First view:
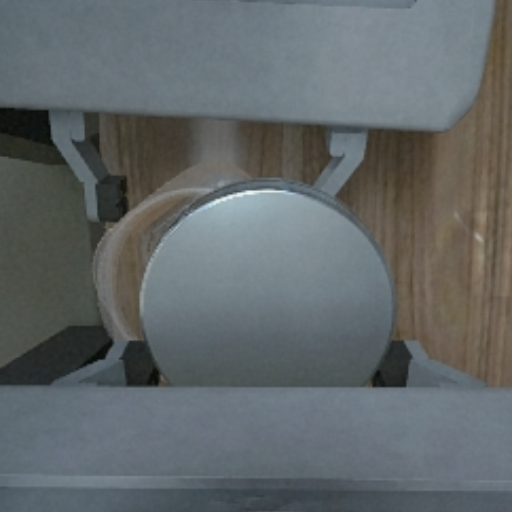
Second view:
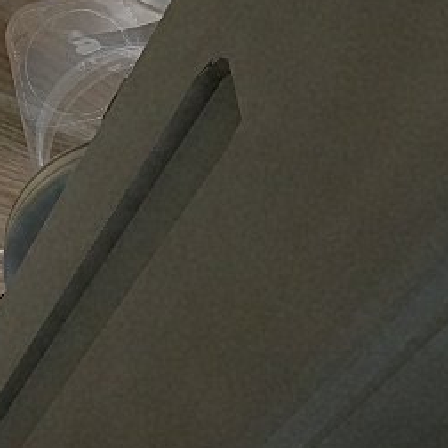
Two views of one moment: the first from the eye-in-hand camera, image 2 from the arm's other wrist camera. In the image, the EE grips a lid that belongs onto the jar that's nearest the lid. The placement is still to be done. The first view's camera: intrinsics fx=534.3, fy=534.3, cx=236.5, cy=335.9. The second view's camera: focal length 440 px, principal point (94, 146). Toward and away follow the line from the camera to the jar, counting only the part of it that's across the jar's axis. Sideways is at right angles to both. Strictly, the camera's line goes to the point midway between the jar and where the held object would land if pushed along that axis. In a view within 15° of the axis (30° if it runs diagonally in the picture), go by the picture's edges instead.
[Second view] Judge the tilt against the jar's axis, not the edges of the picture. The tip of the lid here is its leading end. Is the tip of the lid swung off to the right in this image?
Yes.
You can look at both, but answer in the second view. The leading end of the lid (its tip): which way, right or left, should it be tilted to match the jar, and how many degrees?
Left, 5.3°
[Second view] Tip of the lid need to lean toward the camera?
Yes
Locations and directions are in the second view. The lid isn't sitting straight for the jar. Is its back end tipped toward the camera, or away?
Toward
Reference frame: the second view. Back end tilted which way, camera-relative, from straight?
Toward the camera.
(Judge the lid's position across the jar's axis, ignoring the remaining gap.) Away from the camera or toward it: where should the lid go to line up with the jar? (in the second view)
Toward it
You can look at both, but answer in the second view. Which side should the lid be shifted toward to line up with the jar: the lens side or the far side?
the lens side
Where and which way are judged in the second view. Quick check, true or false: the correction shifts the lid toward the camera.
True
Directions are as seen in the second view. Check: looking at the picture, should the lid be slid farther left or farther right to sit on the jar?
Farther right
